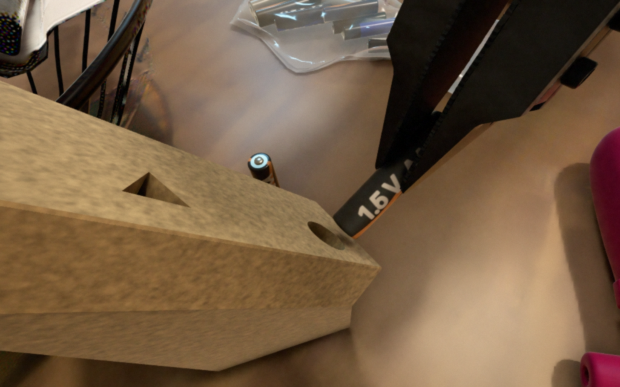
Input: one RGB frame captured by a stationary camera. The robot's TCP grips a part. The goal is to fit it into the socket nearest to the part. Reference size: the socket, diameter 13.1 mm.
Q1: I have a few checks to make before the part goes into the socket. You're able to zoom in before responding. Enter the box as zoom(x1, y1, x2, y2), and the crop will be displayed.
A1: zoom(280, 110, 440, 270)
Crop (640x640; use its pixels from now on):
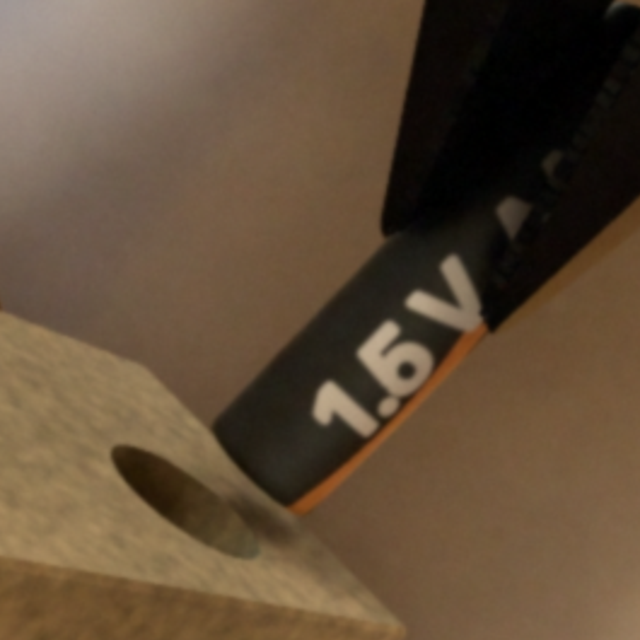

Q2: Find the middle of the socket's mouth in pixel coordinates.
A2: (185, 500)

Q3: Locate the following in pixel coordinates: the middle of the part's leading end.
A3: (253, 474)

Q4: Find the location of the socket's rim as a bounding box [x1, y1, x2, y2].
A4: [110, 445, 259, 559]

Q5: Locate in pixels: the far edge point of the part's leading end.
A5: (258, 464)

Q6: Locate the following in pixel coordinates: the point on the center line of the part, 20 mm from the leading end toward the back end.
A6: (436, 286)

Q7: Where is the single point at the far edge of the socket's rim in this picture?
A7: (200, 482)

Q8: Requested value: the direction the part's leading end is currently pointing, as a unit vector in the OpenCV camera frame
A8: [-0.67, 0.72, 0.16]

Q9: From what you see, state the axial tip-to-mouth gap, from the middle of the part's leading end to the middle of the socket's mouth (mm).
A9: 2.9

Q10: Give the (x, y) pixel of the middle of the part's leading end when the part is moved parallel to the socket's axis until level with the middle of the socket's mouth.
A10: (231, 503)

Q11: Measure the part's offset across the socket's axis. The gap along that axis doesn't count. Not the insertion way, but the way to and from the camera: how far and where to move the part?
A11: 6.9 mm closer to the camera

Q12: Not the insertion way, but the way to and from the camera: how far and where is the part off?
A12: 6.9 mm too far from the camera

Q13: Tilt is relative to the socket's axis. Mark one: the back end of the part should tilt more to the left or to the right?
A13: left

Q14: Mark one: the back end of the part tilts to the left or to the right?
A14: right

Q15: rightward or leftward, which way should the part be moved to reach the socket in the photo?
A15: leftward

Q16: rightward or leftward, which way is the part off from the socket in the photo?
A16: rightward

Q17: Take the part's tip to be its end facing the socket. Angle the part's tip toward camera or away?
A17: away

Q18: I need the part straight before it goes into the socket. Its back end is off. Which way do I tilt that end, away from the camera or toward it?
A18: Toward the camera.
